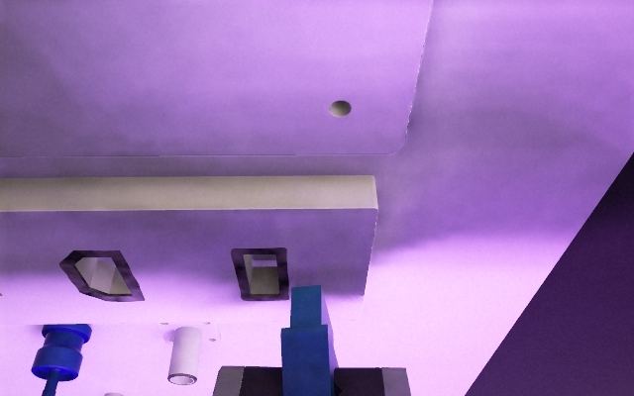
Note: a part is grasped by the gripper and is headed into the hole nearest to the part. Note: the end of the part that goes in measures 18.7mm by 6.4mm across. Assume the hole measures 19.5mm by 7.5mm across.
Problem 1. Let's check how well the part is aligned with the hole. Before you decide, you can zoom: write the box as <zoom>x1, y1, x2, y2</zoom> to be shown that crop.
<zoom>170, 156, 410, 396</zoom>
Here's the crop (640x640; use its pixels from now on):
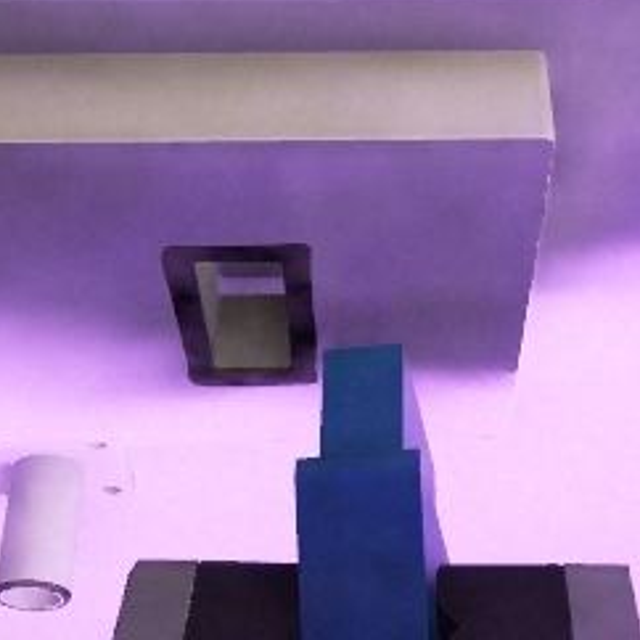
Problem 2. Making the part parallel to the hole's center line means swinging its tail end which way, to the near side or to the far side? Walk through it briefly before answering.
If it were straight, the part would be seen about 64° from end-on
It's seen about 56° from end-on
Its tail end leans 64 - 56 = 8° to the near side, so its leading end points to the far side
Answer: Far side
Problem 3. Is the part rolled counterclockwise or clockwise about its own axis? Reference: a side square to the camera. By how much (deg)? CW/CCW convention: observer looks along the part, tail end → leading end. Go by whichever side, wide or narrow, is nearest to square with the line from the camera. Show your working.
Across its leading end, its midline runs from (344,417) to (419,410)
Square to the camera, that would run from (344,413) to (420,414)
So it's rolled about 10° counterclockwise
Answer: Counterclockwise, 10 degrees
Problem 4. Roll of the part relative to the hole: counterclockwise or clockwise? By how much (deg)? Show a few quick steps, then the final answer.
Across its leading end, its midline runs from (344,417) to (419,410)
Matched to the hole, that would run from (344,413) to (420,414)
So it's rolled about 10° counterclockwise
Answer: Counterclockwise, 10 degrees
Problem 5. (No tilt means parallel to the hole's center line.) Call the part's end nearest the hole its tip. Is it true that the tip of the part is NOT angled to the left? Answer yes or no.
yes
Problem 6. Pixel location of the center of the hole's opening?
(245,321)
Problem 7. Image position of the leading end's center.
(382,413)
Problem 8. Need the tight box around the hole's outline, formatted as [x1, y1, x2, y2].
[191, 260, 293, 375]
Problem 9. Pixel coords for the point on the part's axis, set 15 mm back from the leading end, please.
(380,580)
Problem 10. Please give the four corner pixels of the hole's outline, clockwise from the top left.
(191,261), (282,260), (293,374), (213,375)
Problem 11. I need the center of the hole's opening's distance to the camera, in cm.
12.5 cm
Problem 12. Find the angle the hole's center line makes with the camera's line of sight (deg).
60 degrees
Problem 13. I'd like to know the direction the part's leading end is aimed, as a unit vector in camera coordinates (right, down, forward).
[0.00, -0.69, 0.73]
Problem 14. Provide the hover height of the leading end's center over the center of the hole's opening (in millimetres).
8.9 mm
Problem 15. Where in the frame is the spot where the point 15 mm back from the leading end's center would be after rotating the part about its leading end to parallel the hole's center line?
(384,592)
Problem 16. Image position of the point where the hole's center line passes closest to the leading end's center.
(240,414)
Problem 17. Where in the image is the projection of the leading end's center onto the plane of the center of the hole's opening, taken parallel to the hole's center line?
(380,321)
